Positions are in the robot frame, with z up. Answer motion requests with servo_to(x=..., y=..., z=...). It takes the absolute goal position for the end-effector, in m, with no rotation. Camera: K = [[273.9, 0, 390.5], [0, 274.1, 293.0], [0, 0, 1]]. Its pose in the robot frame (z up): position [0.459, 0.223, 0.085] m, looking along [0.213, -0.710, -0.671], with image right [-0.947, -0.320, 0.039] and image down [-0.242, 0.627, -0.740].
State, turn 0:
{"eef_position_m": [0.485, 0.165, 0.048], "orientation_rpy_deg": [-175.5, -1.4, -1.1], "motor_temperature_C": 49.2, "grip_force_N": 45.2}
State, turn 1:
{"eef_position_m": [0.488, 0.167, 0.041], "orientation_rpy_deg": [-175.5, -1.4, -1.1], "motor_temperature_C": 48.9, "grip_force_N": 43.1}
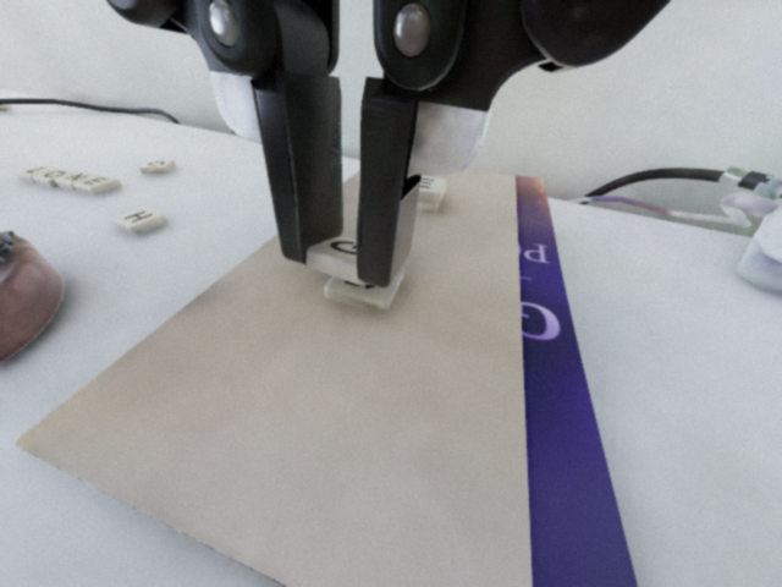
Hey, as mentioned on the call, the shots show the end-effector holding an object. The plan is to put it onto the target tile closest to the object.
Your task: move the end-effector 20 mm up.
servo_to(x=0.488, y=0.167, z=0.061)
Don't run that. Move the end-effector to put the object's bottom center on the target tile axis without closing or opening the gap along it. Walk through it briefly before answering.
Now at [0.488, 0.167, 0.041]
Move by [-0.003, -0.004, 0.000]
x: 0.488 - 0.003 = 0.485
y: 0.167 - 0.004 = 0.163
z: 0.041 + 0.000 = 0.041
Final answer: servo_to(x=0.485, y=0.163, z=0.041)
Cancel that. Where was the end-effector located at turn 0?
[0.485, 0.165, 0.048]
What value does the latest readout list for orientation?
[-175.5, -1.4, -1.1]
